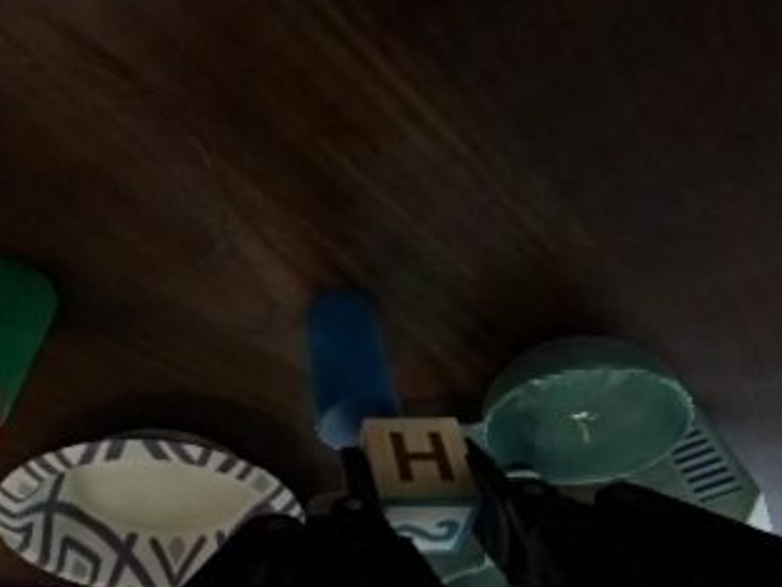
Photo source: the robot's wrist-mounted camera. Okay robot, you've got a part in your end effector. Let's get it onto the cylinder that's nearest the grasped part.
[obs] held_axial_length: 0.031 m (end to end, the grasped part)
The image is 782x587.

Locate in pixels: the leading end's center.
[400, 446]
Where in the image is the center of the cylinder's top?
[359, 426]
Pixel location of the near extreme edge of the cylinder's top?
[352, 397]
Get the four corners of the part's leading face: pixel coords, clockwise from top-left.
[361, 416], [456, 416], [435, 472], [350, 473]
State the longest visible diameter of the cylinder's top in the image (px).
86
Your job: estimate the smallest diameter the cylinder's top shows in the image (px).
55
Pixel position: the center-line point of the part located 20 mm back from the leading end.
[413, 497]
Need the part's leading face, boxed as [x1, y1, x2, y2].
[350, 416, 456, 473]
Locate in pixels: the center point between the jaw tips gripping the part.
[405, 470]
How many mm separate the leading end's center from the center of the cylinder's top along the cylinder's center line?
8.2 mm
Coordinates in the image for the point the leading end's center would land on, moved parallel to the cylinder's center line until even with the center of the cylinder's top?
[396, 427]
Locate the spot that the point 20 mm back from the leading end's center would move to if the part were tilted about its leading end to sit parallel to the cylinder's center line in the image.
[413, 498]
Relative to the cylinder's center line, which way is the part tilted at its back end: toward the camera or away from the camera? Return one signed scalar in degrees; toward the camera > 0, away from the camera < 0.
1
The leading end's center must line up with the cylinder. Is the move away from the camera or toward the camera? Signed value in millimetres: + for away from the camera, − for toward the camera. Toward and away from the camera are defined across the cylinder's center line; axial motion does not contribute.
-4.5
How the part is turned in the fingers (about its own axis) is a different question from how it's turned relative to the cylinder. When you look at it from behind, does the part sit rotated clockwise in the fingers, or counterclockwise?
clockwise
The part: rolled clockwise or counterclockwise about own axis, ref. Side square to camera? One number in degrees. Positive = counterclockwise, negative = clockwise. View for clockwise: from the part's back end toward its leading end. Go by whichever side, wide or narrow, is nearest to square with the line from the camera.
-19
